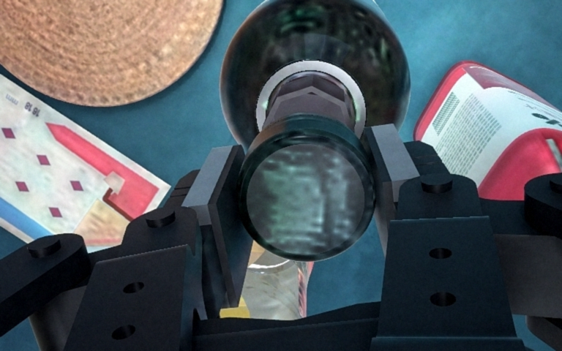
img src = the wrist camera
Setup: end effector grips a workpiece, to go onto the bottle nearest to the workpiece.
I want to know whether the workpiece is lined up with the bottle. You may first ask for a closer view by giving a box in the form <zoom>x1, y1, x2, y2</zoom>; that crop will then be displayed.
<zoom>170, 0, 430, 260</zoom>
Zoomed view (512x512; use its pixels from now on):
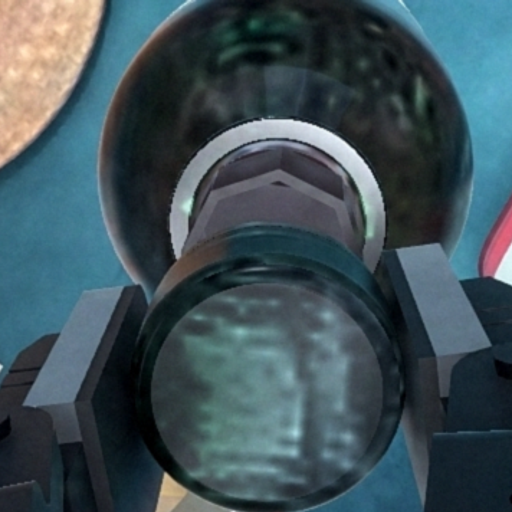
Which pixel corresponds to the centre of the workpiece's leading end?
(268, 341)
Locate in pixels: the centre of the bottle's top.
(271, 259)
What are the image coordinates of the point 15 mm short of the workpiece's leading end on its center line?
(267, 383)
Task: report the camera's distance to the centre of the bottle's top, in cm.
15.3 cm
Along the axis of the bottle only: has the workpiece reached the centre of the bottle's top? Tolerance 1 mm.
No
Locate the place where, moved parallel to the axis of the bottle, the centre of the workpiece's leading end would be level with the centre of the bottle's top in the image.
(274, 294)
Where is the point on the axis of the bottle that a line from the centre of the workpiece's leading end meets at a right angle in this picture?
(266, 303)
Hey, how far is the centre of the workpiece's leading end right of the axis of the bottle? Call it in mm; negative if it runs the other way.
1
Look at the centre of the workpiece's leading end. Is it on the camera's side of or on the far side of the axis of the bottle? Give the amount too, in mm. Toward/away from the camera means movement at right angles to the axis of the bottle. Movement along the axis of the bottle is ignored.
Far side, 5 mm
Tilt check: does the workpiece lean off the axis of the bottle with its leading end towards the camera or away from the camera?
Away
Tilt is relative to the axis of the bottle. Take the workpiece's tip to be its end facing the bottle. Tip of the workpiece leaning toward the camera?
No
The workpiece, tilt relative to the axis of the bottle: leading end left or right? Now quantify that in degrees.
Left, 1.3 degrees
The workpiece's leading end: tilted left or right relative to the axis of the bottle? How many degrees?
Left, 1.3 degrees
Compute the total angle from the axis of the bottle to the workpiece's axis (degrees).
3.6 degrees
